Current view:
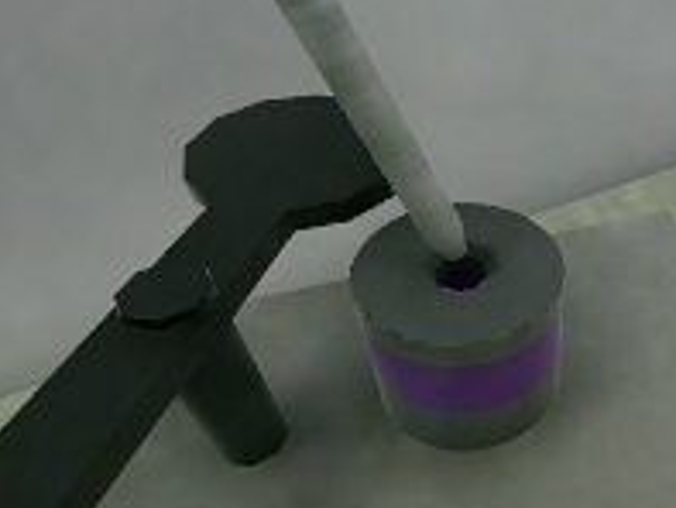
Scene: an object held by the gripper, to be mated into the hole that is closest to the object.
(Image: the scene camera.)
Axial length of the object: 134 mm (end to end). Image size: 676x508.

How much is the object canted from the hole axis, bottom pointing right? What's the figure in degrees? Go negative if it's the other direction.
20
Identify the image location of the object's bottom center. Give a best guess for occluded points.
[457, 254]
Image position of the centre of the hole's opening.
[460, 265]
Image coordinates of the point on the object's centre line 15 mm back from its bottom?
[399, 157]
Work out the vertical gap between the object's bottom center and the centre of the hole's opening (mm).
2.3
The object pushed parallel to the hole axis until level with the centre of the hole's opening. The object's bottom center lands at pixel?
[458, 267]
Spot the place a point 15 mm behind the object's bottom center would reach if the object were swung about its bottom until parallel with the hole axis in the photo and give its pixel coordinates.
[446, 153]
